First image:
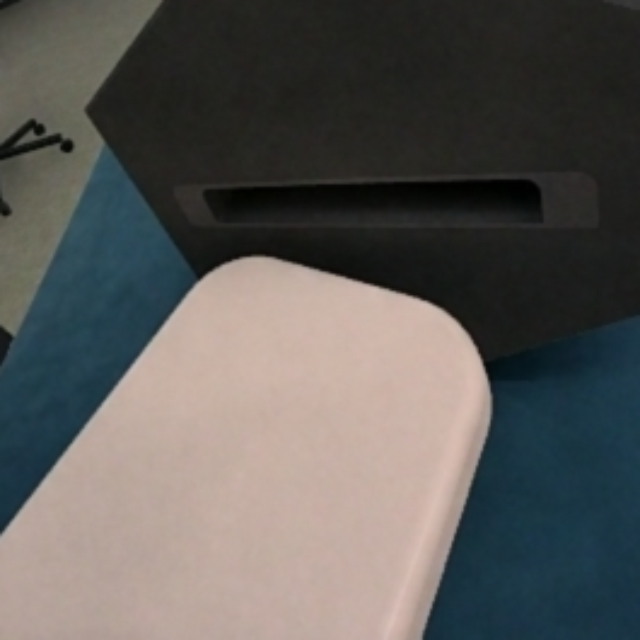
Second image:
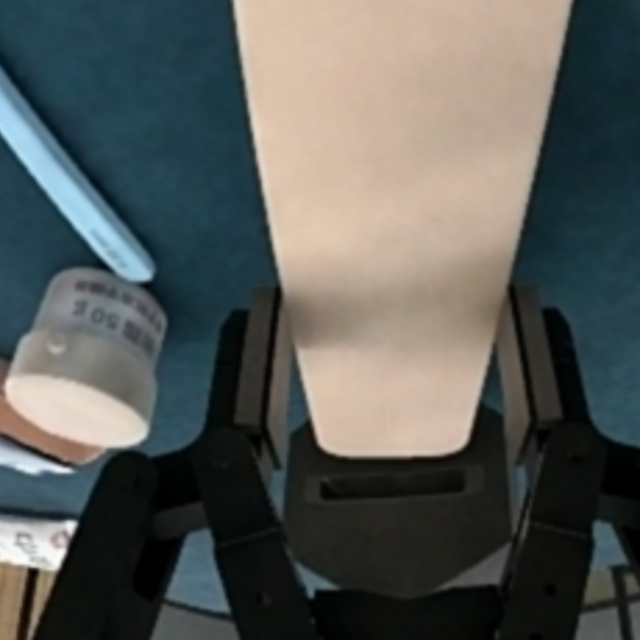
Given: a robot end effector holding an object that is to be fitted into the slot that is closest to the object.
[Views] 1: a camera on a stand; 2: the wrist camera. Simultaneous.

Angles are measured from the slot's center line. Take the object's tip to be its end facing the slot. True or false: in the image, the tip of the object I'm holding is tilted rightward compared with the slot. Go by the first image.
True

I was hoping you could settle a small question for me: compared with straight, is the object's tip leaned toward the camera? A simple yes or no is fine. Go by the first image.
Yes

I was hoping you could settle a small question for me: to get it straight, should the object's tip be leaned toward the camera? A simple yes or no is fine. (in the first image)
No

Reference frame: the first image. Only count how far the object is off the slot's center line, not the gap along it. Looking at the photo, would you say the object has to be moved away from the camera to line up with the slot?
No

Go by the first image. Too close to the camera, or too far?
Too far.

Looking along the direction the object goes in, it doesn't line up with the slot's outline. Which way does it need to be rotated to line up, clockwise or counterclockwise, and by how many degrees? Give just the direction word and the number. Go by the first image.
clockwise 2

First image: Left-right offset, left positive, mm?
-2.1 mm

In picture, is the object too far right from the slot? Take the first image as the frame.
Yes
